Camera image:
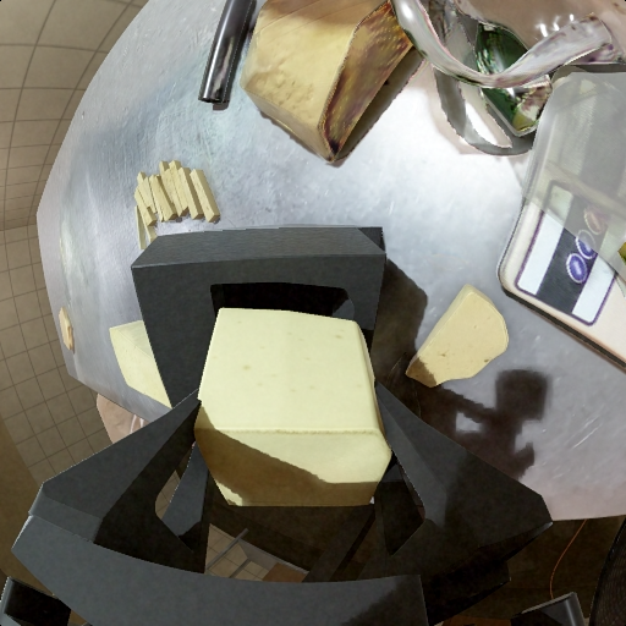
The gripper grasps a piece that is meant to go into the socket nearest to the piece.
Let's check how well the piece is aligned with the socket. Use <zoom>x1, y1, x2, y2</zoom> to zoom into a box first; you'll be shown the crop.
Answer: <zoom>90, 190, 420, 520</zoom>
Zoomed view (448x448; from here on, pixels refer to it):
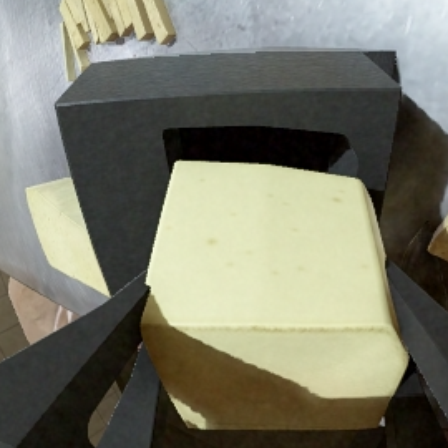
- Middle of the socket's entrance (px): (265, 191)
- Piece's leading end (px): (276, 227)
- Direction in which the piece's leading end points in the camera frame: [-0.02, -0.50, 0.87]
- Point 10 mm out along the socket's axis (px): (269, 209)
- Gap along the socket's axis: 9.5 mm
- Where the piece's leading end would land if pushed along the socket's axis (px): (272, 209)

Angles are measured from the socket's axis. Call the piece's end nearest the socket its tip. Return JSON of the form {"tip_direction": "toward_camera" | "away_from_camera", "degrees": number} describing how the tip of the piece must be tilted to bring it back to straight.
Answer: {"tip_direction": "toward_camera", "degrees": 2}

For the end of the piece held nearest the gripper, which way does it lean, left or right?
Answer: left

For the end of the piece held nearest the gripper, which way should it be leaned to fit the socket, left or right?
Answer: right

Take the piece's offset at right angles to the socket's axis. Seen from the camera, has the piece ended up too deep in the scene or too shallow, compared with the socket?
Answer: Too deep

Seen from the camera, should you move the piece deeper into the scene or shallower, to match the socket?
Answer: Shallower
